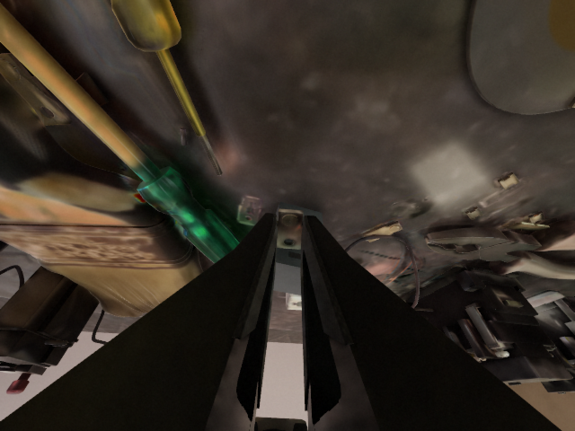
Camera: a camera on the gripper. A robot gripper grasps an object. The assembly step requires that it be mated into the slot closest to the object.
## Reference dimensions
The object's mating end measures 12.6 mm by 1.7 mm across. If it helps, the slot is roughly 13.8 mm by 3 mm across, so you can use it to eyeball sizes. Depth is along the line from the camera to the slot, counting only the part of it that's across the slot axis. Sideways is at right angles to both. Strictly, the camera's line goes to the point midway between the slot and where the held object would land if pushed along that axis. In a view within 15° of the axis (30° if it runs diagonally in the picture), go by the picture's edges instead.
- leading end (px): (288, 247)
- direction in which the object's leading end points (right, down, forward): [-0.04, 0.69, 0.72]
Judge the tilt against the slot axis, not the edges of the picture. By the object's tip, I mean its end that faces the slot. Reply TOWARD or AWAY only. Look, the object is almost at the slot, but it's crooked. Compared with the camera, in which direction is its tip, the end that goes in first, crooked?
AWAY
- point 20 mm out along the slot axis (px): (318, 234)
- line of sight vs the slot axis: 39°
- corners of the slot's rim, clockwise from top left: (290, 252), (314, 257), (315, 262), (290, 256)
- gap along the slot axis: 5.9 mm
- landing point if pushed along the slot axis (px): (284, 253)
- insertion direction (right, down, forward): [-0.30, 0.66, 0.69]
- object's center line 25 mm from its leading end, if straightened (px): (306, 213)
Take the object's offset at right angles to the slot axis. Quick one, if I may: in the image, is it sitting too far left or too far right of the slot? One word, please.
left
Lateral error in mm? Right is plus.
-8.8 mm
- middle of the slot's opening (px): (302, 257)
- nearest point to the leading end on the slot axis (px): (306, 251)
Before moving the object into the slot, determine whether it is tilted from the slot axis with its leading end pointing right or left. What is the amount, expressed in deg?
right, 13°
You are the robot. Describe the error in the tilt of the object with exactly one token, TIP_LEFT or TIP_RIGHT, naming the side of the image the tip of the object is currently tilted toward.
TIP_RIGHT
